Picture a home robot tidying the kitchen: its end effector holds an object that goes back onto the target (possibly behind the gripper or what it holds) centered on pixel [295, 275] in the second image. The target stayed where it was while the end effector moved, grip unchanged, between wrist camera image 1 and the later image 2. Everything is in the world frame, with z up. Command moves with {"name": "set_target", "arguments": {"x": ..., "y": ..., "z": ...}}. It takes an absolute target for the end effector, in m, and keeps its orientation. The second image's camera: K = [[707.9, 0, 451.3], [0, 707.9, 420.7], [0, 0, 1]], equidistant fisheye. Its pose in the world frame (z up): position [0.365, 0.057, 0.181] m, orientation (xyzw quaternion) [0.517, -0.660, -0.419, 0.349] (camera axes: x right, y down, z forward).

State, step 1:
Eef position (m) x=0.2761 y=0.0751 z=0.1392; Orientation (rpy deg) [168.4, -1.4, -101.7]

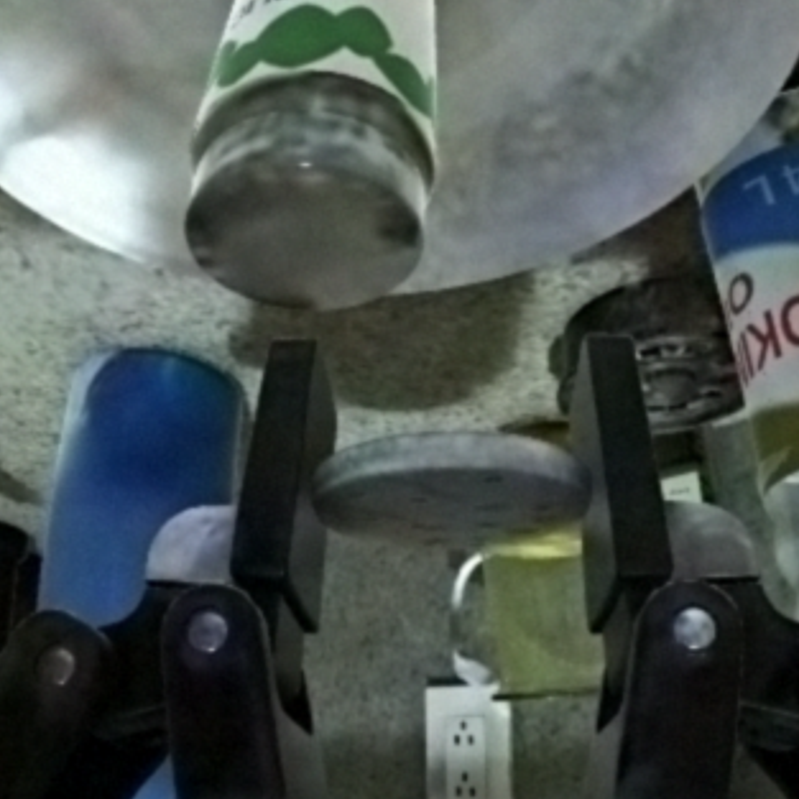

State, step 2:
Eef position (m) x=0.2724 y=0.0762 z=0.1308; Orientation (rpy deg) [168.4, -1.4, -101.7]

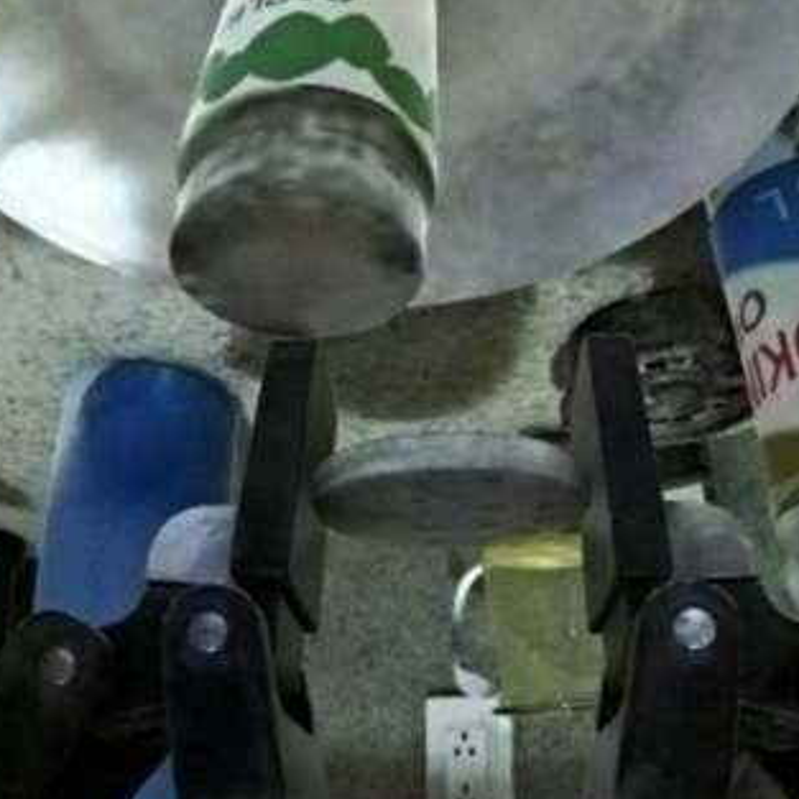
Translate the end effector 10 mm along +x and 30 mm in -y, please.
{"name": "set_target", "arguments": {"x": 0.2824, "y": 0.0462, "z": 0.1308}}

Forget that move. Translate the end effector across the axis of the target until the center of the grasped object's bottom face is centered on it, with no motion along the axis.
{"name": "set_target", "arguments": {"x": 0.2818, "y": 0.0982, "z": 0.1308}}
